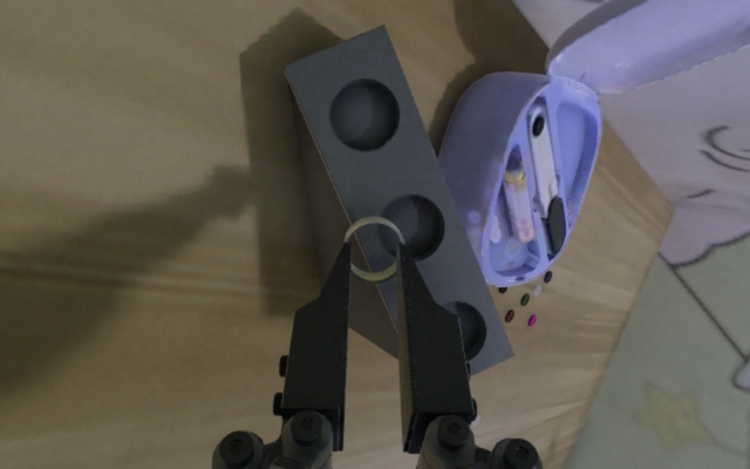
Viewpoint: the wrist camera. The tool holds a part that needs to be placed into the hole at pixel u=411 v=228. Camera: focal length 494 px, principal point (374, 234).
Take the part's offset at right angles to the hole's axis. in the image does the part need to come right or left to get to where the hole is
right

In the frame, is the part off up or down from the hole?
down

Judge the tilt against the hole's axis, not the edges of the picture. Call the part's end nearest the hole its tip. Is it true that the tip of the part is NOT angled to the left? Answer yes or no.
yes
